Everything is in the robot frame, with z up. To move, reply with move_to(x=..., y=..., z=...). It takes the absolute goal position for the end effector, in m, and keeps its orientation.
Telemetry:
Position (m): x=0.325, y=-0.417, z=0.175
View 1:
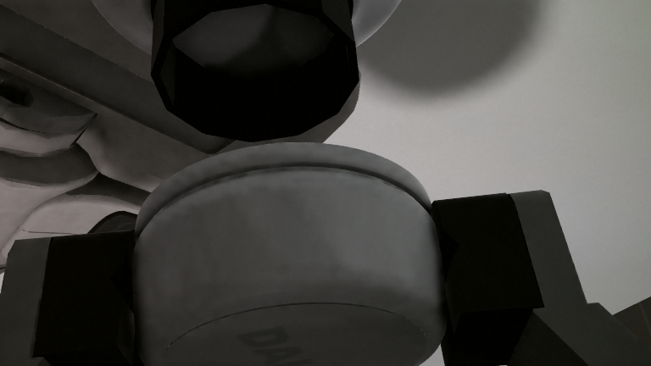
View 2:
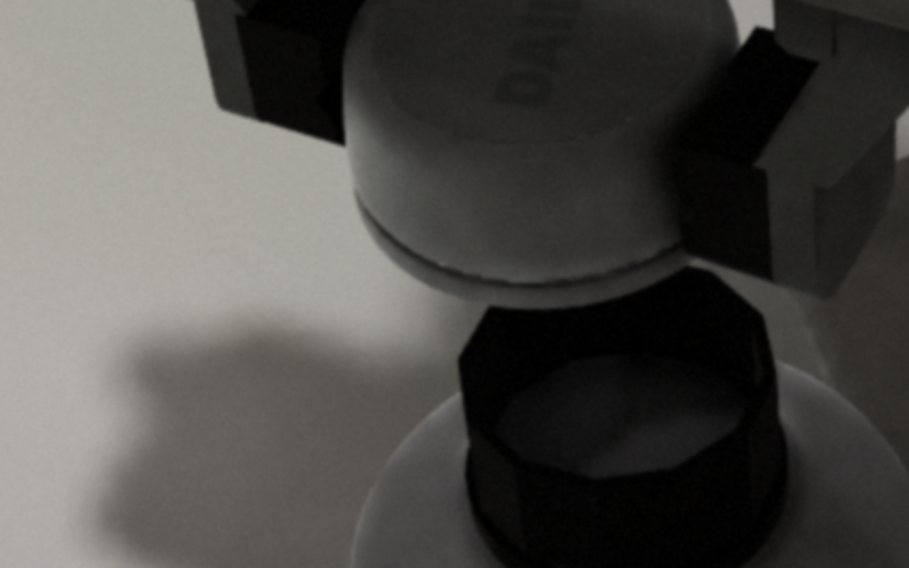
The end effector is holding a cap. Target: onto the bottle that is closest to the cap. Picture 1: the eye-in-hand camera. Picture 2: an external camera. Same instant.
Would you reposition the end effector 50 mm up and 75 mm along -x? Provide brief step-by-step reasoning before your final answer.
Now at x=0.325, y=-0.417, z=0.175
Move by x=-0.075, y=0.000, z=0.050
x: 0.325 - 0.075 = 0.250
y: -0.417 + 0.000 = -0.417
z: 0.175 + 0.050 = 0.225
=> move_to(x=0.250, y=-0.417, z=0.225)
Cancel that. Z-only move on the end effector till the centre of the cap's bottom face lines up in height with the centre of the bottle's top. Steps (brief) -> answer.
Now at x=0.325, y=-0.417, z=0.175
Move by x=0.000, y=0.000, z=-0.032
x: 0.325 + 0.000 = 0.325
y: -0.417 + 0.000 = -0.417
z: 0.175 - 0.032 = 0.143
=> move_to(x=0.325, y=-0.417, z=0.143)
